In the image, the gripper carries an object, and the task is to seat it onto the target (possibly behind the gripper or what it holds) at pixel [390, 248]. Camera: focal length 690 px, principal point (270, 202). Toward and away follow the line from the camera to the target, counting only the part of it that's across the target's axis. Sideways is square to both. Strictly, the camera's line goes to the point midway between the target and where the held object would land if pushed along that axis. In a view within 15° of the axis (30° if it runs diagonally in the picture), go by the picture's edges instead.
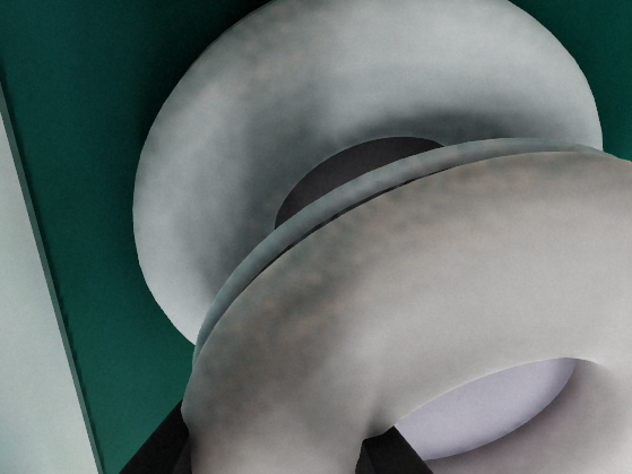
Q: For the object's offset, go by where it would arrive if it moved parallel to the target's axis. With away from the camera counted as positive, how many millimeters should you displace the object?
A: -7.6 mm
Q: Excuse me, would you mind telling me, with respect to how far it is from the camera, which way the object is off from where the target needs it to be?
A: Too far from the camera
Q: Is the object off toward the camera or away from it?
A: away
